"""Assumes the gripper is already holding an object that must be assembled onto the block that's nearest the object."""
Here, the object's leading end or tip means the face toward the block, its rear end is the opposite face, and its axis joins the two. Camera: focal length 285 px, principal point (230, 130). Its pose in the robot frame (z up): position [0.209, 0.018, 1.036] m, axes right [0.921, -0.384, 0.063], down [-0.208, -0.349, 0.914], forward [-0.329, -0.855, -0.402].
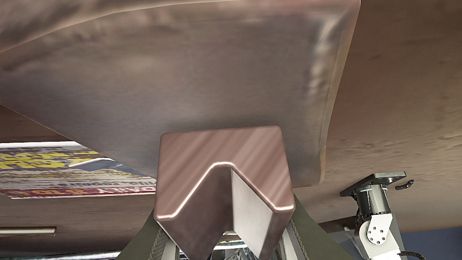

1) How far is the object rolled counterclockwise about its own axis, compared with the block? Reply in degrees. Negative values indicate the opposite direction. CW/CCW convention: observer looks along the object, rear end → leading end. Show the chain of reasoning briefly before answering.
Across its leading end, its midline runs from (180, 179) to (269, 173)
Matched to the block, that would run from (183, 183) to (269, 169)
So it's rolled about 12° clockwise
So: -12
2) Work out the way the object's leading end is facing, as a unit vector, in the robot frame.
[-0.07, -0.16, -0.98]
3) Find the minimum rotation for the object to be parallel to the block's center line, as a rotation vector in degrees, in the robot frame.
[9, -4, 0]
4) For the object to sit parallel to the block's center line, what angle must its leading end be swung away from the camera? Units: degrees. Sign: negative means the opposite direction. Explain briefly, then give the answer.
If it were straight, the object would be seen about 76° from end-on
It's seen about 65° from end-on
Its rear end leans 76 - 65 = 11° closer to the camera, so its leading end points farther from the camera
So: -11
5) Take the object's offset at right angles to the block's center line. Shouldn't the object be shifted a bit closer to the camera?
No
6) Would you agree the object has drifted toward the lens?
Yes
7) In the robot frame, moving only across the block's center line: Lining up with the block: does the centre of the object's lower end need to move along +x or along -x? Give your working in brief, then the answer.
Move right ≈ 1.6 mm, along [0.92, -0.38, 0.00]
Move farther from the camera ≈ 8.8 mm, along [-0.38, -0.92, 0.00]
x: 1.6 × 0.92 + 8.8 × -0.38 = -1.9 mm
So: -x
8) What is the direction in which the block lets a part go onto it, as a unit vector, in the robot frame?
[0.00, 0.00, -1.00]
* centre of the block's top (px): (226, 159)
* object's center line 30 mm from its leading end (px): (228, 229)
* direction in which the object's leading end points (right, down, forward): [-0.06, -0.83, 0.56]
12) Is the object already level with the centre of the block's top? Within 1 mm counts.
no
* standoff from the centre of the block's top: 13.0 mm
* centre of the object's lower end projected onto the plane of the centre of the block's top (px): (224, 155)
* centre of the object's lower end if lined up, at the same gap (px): (228, 180)
